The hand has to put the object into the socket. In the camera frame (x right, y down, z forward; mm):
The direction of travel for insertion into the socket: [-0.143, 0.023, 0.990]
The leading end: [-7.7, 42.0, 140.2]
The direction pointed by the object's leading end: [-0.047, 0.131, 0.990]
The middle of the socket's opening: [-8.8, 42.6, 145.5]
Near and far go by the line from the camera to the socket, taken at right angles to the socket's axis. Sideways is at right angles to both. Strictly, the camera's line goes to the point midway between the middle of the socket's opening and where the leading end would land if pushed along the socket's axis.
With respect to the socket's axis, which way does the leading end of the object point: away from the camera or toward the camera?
away
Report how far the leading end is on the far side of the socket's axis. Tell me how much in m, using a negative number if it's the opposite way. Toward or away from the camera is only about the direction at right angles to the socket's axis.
-0.0004
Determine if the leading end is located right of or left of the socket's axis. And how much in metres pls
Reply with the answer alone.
0.0005 m right
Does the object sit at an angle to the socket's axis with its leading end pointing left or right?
right
